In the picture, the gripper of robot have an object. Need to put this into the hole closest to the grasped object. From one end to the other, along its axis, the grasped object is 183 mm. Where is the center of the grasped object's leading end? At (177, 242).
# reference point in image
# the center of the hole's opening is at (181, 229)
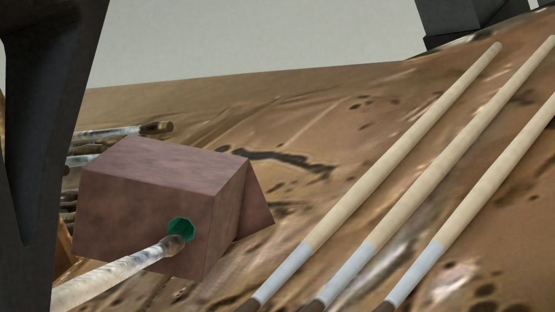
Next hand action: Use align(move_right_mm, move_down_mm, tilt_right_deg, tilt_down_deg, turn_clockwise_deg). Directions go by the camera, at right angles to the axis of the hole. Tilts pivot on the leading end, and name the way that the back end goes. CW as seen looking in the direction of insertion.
align(-1.5, -0.5, 0, 9, 0)
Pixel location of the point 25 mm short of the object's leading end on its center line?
(152, 254)
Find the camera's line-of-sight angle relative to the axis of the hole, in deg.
21
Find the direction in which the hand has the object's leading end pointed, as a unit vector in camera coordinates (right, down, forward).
[0.17, -0.06, 0.98]
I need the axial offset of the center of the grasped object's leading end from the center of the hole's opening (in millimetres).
10
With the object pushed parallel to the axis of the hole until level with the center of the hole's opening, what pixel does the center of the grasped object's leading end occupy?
(186, 232)
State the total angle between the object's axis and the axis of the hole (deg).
9
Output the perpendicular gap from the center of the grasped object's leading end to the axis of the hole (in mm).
2
